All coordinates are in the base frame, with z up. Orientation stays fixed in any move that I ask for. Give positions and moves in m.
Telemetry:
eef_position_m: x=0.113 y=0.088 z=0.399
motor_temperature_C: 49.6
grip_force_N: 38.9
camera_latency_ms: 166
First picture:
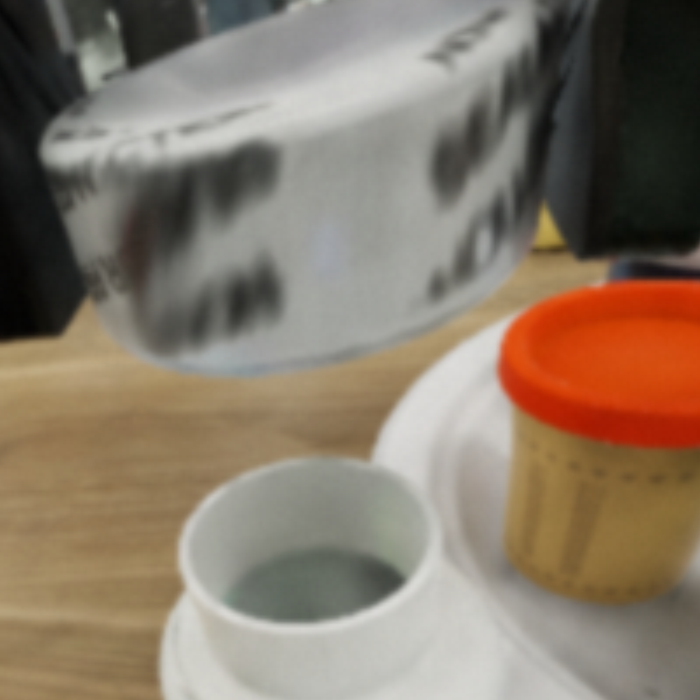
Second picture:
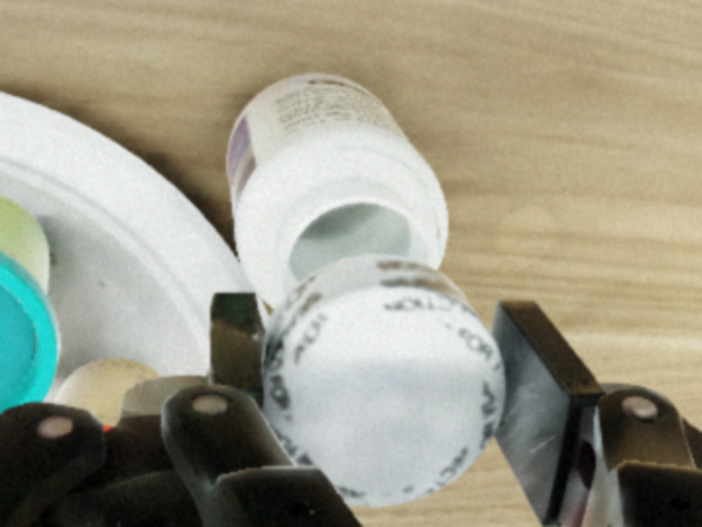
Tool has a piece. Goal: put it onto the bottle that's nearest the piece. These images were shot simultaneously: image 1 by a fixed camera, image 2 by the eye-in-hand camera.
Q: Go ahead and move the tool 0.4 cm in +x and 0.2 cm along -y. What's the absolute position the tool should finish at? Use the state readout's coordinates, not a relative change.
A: x=0.117 y=0.086 z=0.399

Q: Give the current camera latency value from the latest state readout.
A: 166 ms
